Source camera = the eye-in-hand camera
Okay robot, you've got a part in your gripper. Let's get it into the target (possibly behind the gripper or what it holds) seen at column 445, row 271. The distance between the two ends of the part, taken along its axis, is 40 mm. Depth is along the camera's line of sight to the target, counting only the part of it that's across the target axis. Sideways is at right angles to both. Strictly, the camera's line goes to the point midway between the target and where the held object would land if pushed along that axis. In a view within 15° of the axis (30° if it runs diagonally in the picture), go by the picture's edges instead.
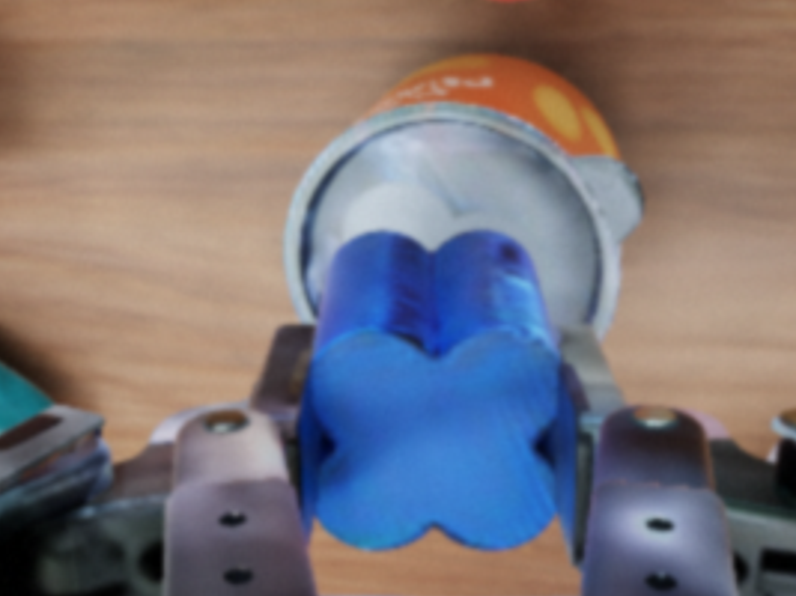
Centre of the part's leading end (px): (430, 326)
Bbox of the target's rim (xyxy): [300, 122, 600, 404]
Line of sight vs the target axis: 24°
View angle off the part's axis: 25°
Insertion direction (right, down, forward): [0.22, -0.36, 0.91]
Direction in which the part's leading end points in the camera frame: [0.02, -0.38, 0.92]
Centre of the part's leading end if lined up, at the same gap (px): (430, 302)
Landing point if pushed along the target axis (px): (445, 294)
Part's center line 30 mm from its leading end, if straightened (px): (393, 406)

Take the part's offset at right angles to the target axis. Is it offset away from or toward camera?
Away

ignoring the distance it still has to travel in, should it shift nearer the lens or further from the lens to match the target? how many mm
nearer the lens, 4 mm
